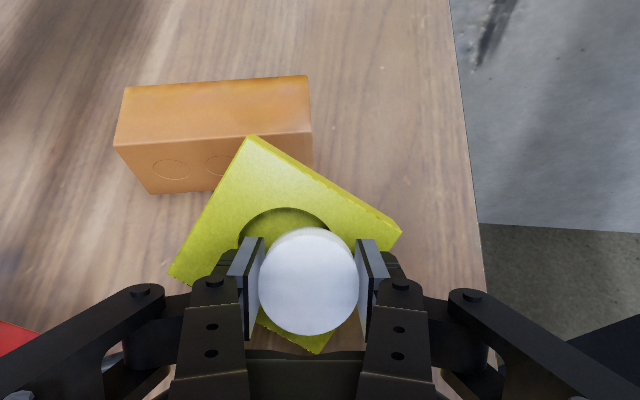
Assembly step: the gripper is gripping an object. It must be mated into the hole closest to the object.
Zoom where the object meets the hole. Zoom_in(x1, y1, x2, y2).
zoom_in(190, 130, 450, 390)
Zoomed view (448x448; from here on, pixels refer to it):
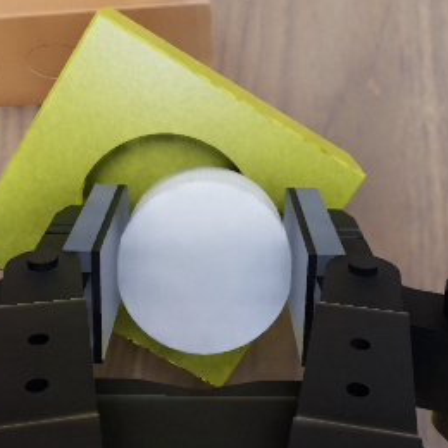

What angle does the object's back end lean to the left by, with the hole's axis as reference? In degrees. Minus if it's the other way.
1

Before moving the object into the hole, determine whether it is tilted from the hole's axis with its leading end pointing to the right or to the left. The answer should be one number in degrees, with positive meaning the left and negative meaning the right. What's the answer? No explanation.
-1

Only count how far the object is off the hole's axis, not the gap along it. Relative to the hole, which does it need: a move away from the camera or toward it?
toward

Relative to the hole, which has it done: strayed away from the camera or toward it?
away

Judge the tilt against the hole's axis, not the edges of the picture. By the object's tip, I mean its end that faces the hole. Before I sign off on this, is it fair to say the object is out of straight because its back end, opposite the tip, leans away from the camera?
No

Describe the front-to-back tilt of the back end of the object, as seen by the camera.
Leaning toward the camera

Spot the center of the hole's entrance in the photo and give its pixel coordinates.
[165, 221]

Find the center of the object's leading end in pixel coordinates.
[205, 244]

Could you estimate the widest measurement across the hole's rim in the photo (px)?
183 px

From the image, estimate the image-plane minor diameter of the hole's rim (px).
172 px

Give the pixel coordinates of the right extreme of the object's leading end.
[284, 249]

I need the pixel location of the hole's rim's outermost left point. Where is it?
[73, 216]

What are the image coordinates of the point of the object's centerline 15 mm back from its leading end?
[204, 264]

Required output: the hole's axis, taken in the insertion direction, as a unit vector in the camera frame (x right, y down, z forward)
[-0.03, -0.21, 0.98]

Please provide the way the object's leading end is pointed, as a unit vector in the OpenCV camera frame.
[-0.02, -0.11, 0.99]

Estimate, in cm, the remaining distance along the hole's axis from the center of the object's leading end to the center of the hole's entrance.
0.40 cm

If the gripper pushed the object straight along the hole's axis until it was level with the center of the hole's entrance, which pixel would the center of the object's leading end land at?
[205, 238]

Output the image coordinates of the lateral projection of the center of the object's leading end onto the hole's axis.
[164, 227]
